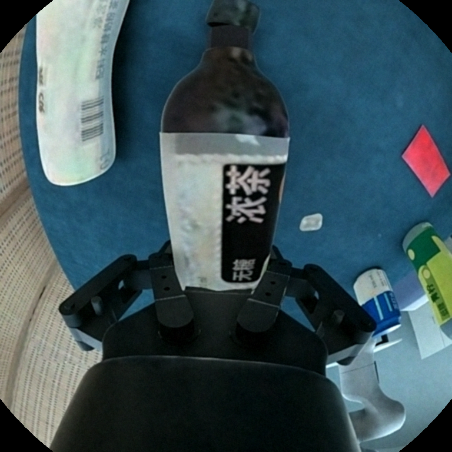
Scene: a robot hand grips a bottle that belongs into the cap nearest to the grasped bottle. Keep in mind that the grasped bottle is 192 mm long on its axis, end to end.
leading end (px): (230, 33)
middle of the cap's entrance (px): (229, 28)
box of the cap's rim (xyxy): [207, 21, 250, 35]
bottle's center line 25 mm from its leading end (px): (227, 76)
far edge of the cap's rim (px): (228, 32)
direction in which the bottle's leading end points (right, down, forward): [0.04, -0.84, -0.53]
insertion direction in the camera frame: [0.27, -0.69, -0.67]
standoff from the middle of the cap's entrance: 6 mm
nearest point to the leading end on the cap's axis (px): (226, 37)
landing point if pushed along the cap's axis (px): (233, 24)

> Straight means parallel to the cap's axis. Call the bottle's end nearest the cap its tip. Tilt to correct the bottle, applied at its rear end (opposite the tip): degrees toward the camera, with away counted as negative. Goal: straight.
-12.7°

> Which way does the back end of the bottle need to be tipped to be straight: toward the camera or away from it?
The back end needs to be tipped away from the camera.

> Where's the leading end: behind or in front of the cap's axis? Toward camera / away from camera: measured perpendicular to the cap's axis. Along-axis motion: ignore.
in front

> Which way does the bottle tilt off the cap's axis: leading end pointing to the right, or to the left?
left

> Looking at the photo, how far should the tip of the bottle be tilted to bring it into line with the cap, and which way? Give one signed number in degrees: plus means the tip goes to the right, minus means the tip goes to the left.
12.6°
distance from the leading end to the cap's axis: 14 mm
